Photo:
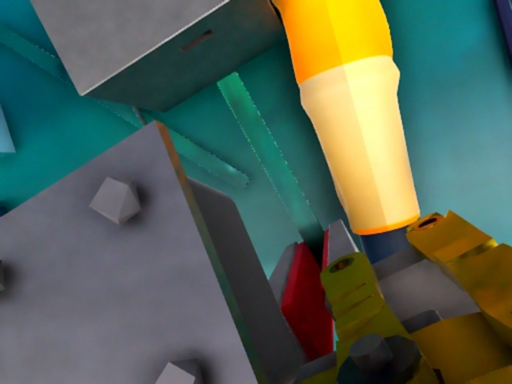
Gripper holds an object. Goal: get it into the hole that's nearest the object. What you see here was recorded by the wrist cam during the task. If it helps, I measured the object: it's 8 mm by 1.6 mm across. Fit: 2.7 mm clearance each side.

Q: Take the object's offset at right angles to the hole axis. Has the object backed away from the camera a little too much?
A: Yes

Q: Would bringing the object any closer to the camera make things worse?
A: No

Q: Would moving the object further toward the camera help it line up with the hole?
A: Yes

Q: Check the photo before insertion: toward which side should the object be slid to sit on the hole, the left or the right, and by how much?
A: The left, 3.4 mm
